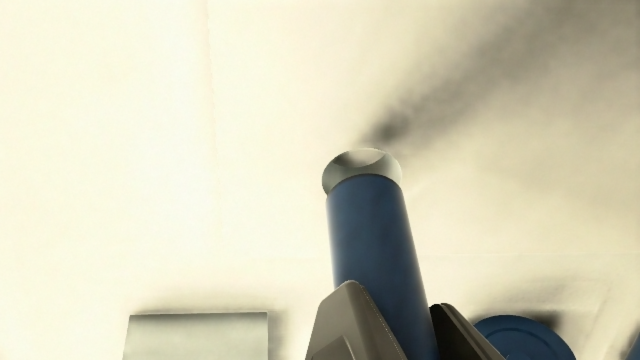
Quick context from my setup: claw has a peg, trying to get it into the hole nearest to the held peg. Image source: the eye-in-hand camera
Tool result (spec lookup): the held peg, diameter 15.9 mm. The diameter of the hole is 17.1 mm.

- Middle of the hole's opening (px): [361, 179]
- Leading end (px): [364, 201]
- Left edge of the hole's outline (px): [322, 185]
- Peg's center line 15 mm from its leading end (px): [373, 256]
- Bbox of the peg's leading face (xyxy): [325, 171, 403, 229]
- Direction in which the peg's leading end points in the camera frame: [-0.06, -0.66, 0.75]
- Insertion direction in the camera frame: [-0.06, -0.66, 0.75]
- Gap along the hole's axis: 0.0113 m
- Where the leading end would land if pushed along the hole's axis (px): [358, 165]
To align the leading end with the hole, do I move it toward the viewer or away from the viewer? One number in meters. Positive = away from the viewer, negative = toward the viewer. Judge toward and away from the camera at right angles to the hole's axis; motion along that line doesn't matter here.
0.0041
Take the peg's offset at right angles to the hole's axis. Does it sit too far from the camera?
No.
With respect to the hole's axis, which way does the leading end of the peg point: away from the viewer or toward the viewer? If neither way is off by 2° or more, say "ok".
ok
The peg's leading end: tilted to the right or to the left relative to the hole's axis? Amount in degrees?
0°
